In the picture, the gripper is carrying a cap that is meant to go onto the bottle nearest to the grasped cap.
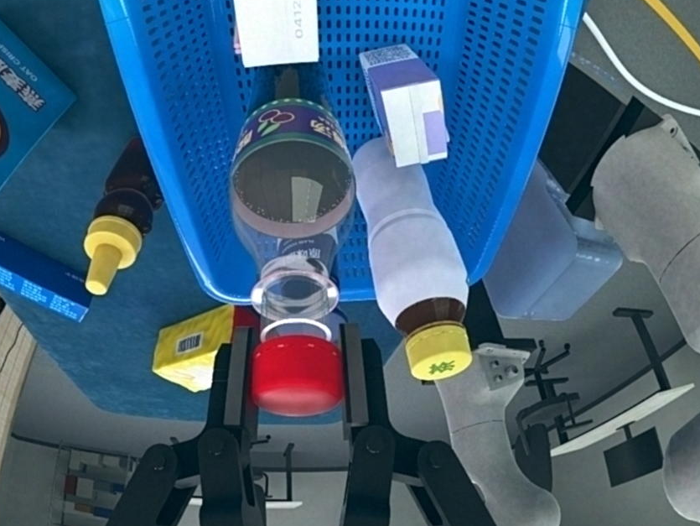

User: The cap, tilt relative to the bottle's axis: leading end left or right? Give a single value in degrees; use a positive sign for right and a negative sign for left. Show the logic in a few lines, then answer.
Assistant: Leading end at (297, 357)
10 mm back along its center line: (297, 383)
If it were straight, that would be at (297, 384)
The difference has a component of 0.6 px left
At about 2.99 px/mm, that's 0.6 / 2.99 = 0.2 mm
Its rear end leans asin(0.2 / 10) = 1° that way, so its leading end points right
Answer: 1
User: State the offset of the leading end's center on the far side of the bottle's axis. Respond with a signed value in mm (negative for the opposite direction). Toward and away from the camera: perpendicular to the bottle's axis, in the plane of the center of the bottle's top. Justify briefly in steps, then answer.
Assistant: Leading end at (297, 357), bottle at (295, 338)
Gap along the axis ≈ 6.1 mm
Pushed straight on, it lands at (296, 342)
Its miss has a component of 4.2 px away from the camera
Scale that way ≈ 1.39 px/mm
Offset = 4.2 / 1.39 = 3.0 mm
Answer: 3.0
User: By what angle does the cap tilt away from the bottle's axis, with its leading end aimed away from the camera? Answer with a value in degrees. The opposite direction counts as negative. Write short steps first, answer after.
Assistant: If it were straight, the cap would be seen about 63° from end-on
It's seen about 61° from end-on
Its rear end leans 63 - 61 = 2° towards the camera, so its leading end points away from the camera
Answer: 2
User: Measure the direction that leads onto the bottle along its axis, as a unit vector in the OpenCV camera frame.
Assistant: [-0.03, -0.81, 0.59]
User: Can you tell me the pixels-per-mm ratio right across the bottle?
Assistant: 2.9
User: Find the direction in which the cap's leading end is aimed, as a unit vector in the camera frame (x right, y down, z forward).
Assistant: [-0.01, -0.79, 0.62]
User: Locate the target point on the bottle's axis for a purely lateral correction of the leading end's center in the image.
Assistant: (296, 353)
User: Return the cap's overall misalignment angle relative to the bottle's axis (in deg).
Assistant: 2°
